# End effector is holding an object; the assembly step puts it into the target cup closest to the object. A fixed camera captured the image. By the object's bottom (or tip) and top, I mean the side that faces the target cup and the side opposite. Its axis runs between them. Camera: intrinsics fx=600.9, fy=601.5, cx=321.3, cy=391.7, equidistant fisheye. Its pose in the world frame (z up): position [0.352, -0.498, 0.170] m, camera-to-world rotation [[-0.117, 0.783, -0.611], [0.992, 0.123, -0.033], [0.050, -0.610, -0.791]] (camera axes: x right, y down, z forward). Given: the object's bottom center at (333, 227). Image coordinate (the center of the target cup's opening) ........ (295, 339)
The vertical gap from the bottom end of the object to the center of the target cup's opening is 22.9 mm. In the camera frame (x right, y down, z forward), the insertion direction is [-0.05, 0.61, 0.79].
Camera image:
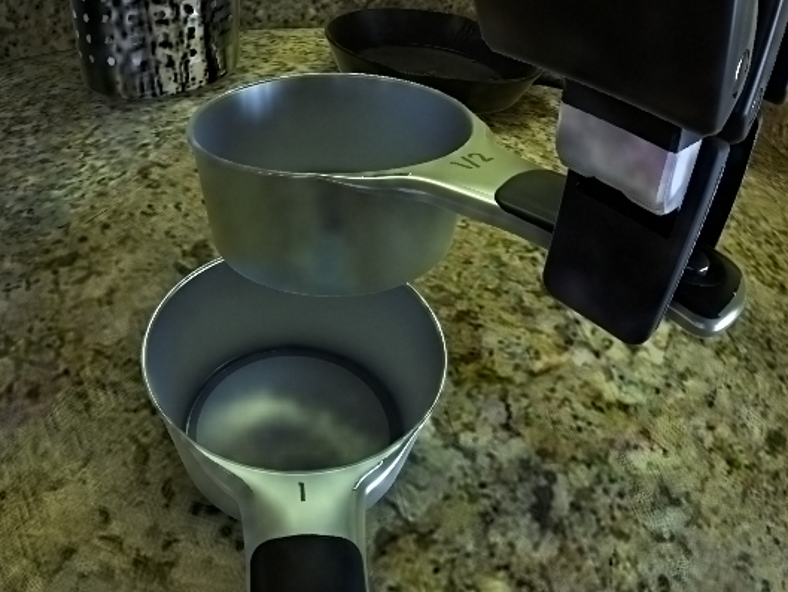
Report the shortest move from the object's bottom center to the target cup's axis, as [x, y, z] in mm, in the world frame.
[22.8, -6.8, 0.0]

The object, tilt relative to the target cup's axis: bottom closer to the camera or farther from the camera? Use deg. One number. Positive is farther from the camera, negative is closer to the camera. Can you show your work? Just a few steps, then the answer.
If it were straight, the object would be seen about 53° from end-on
It's seen about 59° from end-on
Its top leans 59 - 53 = 6° farther from the camera, so its bottom points closer to the camera
=> -6

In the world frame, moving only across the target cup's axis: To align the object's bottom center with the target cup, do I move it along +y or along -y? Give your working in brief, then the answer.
Move right ≈ -8.9 mm, along [-0.09, 1.00, 0.00]
Move farther from the camera ≈ -22.1 mm, along [-1.00, -0.09, 0.00]
y: -8.9 × 1.0 + -22.1 × -0.09 = -6.9 mm
=> -y

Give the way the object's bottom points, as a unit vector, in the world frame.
[0.08, 0.08, -0.99]

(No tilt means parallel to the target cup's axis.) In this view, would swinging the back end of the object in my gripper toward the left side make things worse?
Yes

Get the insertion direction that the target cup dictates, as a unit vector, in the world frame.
[0.00, 0.00, -1.00]

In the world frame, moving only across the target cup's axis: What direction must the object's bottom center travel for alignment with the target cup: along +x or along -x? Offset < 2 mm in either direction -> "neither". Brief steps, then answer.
Move right ≈ -8.9 mm, along [-0.09, 1.00, 0.00]
Move farther from the camera ≈ -22.1 mm, along [-1.00, -0.09, 0.00]
x: -8.9 × -0.09 + -22.1 × -1.0 = 22.9 mm
=> +x

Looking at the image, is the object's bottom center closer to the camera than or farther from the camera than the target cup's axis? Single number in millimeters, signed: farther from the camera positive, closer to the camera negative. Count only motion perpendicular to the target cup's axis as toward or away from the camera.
22.1

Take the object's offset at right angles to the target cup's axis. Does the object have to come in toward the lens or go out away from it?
in
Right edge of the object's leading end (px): (450, 229)
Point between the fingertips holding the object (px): (631, 280)
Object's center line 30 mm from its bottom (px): (332, 128)
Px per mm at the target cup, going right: 3.6
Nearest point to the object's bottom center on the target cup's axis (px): (296, 277)
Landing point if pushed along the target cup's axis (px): (328, 287)
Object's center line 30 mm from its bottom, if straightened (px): (340, 132)
